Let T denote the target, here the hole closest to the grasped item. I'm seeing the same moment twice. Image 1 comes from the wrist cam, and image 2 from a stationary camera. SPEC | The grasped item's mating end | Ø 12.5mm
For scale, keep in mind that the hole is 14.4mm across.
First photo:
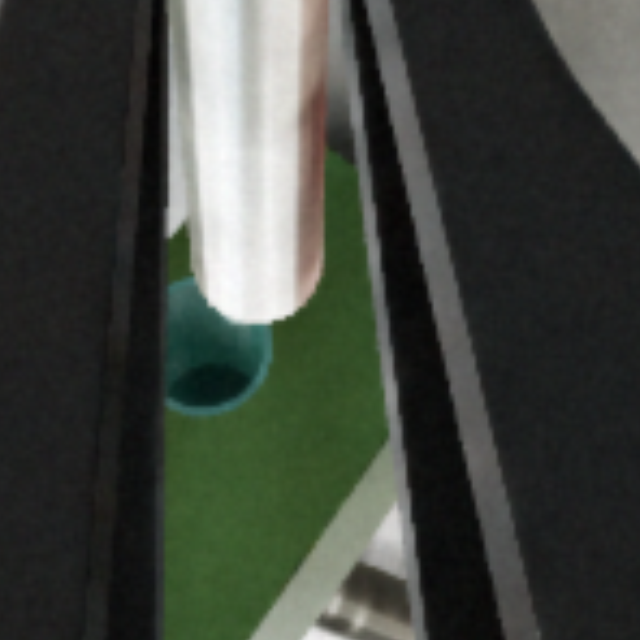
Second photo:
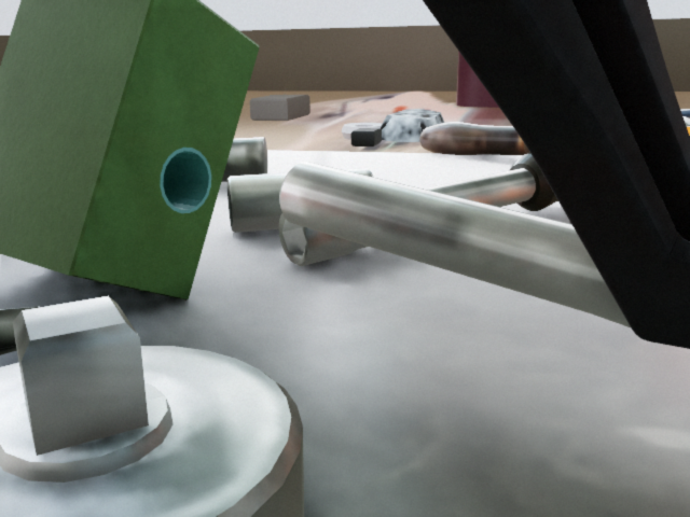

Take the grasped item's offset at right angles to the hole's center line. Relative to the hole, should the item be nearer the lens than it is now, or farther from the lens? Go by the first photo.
Farther

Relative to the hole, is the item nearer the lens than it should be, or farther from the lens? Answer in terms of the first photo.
Nearer

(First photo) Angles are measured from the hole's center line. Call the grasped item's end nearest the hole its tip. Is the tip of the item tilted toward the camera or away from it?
toward

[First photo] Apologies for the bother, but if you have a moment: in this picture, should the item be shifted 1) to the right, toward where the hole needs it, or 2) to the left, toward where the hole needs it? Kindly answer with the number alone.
2

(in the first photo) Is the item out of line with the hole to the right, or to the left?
right
